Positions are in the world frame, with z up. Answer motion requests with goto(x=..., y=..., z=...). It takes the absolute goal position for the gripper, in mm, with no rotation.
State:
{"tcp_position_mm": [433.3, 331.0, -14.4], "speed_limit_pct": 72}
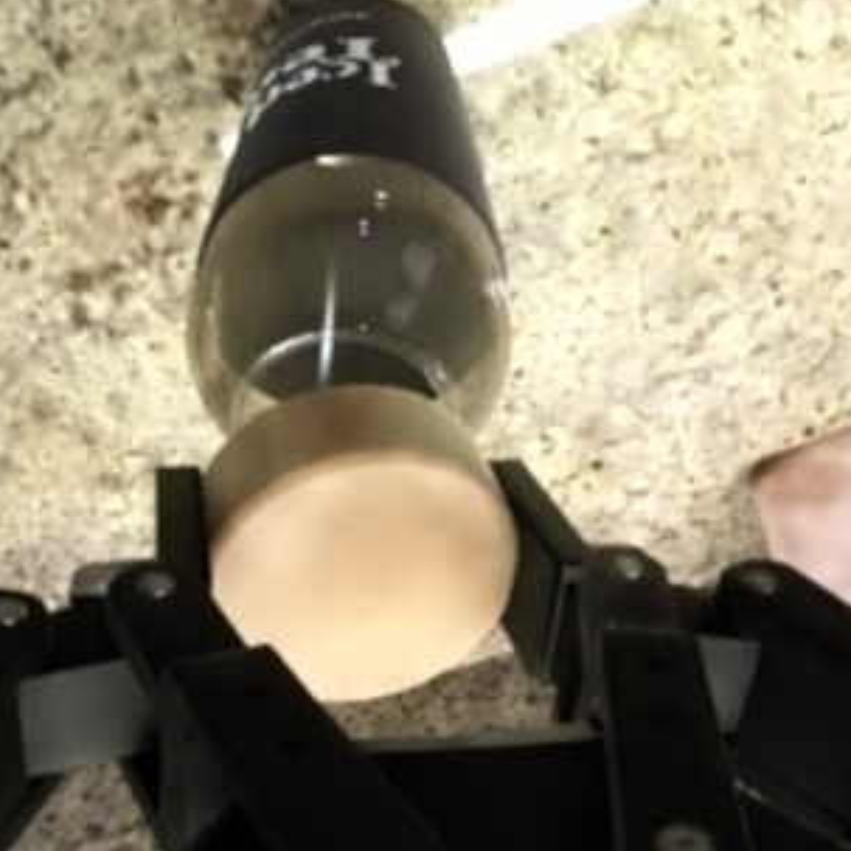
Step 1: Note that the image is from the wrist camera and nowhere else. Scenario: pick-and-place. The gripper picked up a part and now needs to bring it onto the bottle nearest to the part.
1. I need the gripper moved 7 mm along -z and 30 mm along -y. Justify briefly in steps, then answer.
Now at [433.3, 331.0, -14.4]
Move by [0.0, -30.0, -7.0]
x: 433.3 + 0.0 = 433.3
y: 331.0 - 30.0 = 301.0
z: -14.4 - 7.0 = -21.4
Answer: goto(x=433.3, y=301.0, z=-21.4)
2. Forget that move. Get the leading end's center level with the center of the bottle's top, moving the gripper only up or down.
goto(x=433.3, y=331.0, z=-33.6)
